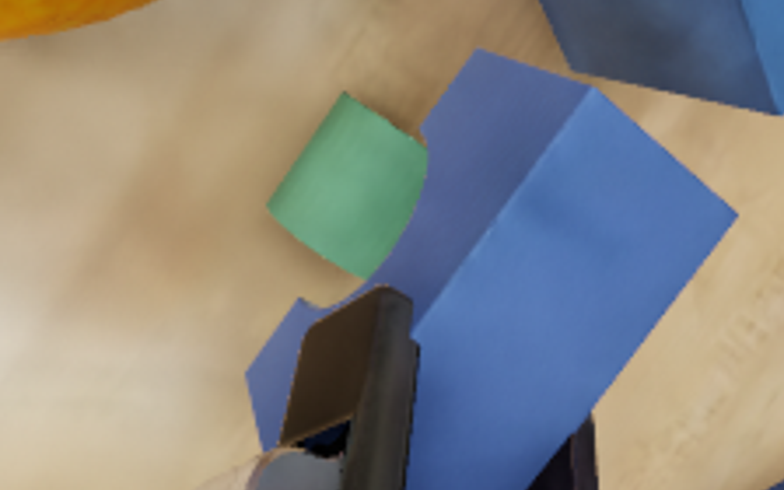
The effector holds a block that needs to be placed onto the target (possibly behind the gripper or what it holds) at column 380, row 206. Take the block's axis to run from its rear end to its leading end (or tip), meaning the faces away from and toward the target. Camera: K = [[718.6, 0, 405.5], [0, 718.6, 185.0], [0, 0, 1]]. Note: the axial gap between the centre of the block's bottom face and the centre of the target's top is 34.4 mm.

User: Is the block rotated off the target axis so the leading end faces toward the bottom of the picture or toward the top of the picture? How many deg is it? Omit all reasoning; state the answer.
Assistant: 3° up

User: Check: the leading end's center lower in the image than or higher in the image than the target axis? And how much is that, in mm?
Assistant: 0 mm
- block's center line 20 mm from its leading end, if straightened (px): (469, 298)
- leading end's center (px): (429, 257)
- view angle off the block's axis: 32°
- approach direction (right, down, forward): [-0.31, -0.26, 0.91]
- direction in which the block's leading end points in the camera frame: [-0.33, -0.31, 0.89]
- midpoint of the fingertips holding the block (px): (454, 358)
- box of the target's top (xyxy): [321, 138, 438, 276]
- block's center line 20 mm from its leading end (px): (470, 304)
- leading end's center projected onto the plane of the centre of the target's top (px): (380, 206)

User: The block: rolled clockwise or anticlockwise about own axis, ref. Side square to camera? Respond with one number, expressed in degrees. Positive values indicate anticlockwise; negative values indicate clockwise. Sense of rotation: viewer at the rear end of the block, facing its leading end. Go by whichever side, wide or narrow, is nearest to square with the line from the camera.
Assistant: 15
